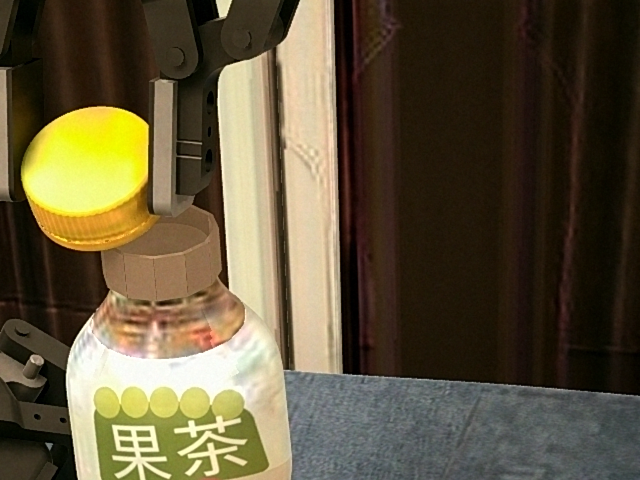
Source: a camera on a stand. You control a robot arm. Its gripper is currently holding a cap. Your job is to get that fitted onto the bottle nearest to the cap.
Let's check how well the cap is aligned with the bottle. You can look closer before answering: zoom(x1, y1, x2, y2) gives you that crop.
zoom(0, 30, 350, 380)
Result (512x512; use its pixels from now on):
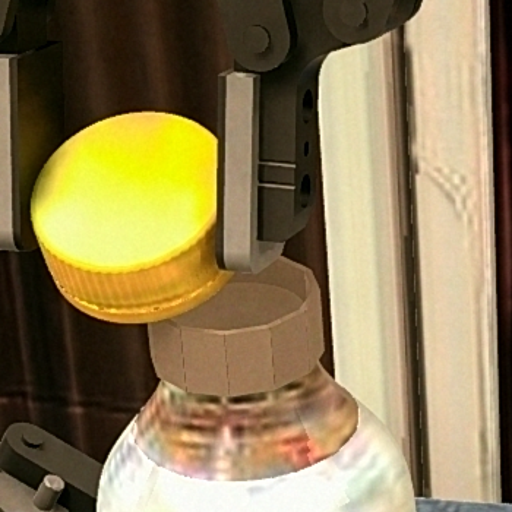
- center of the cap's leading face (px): [150, 242]
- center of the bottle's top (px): [232, 292]
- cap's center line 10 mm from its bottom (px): [138, 210]
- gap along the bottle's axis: 10 mm
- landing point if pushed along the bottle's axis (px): [154, 287]
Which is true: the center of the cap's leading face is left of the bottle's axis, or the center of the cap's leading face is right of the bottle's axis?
left
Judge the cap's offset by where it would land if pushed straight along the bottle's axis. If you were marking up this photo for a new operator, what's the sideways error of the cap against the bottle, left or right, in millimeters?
Left, 15 mm
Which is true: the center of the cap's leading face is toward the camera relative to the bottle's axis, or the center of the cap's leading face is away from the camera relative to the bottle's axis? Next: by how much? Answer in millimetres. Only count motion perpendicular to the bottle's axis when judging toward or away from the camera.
5 mm away
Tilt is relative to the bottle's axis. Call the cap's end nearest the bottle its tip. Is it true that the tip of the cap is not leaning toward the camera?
Yes
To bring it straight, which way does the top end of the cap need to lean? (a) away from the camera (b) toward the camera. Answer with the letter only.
a
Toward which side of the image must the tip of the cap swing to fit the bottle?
Left
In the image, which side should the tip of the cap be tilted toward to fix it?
Left
